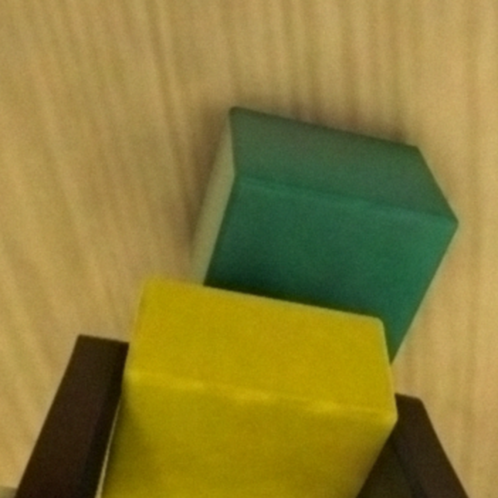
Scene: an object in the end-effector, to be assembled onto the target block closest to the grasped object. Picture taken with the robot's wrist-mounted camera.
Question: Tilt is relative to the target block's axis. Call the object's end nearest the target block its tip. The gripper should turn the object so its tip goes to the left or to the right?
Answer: So the tip goes to the left.
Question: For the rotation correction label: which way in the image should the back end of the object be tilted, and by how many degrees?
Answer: Right, 6°
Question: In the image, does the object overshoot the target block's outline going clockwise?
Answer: No.
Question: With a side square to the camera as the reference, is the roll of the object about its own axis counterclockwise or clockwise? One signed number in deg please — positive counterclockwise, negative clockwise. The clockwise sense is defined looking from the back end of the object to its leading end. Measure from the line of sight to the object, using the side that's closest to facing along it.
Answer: -11
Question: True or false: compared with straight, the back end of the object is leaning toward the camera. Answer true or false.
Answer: false
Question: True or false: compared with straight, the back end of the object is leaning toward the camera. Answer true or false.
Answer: false
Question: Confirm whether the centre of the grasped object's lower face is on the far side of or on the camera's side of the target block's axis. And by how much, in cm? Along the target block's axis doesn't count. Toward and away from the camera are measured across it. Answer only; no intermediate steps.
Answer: 0.3 cm to the far side
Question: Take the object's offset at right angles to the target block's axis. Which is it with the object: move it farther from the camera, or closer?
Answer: Move it closer to the camera, 3 mm.
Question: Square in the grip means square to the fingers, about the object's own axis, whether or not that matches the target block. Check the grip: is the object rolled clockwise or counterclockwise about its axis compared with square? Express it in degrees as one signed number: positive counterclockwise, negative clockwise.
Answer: +2
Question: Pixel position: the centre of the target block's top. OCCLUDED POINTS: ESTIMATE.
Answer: (319, 287)
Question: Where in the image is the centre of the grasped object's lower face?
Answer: (244, 364)
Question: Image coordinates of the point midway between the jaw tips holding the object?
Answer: (236, 414)
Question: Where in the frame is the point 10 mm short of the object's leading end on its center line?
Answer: (241, 422)
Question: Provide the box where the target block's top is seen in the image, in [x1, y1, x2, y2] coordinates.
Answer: [184, 175, 464, 378]
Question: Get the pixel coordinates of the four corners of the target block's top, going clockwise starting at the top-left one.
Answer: (235, 175), (464, 222), (388, 378), (184, 347)
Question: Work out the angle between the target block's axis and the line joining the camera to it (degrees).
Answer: 39
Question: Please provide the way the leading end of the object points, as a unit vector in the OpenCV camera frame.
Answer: [0.01, -0.57, 0.82]
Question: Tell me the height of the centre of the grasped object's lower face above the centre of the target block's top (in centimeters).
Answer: 1.0
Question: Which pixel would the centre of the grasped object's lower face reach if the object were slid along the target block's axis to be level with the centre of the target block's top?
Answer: (241, 316)
